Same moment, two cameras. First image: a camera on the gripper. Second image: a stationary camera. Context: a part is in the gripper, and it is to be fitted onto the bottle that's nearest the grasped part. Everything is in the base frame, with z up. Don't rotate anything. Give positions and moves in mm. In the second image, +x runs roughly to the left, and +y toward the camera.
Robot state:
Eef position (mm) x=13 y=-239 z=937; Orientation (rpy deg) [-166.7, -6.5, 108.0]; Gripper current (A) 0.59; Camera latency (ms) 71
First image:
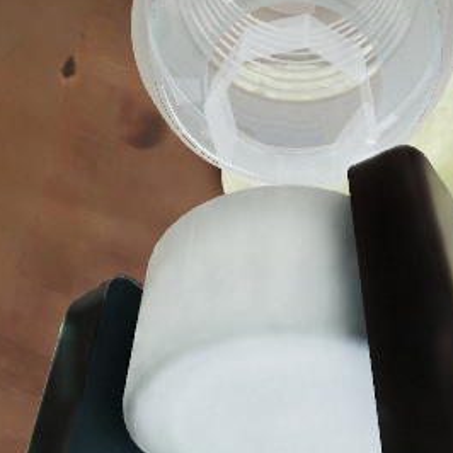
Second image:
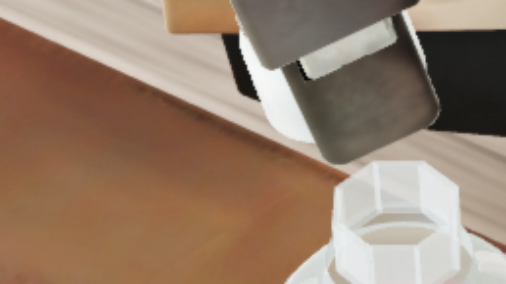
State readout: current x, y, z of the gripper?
x=13 y=-239 z=937
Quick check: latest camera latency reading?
71 ms
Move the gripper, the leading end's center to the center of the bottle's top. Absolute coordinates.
x=6 y=-237 z=908
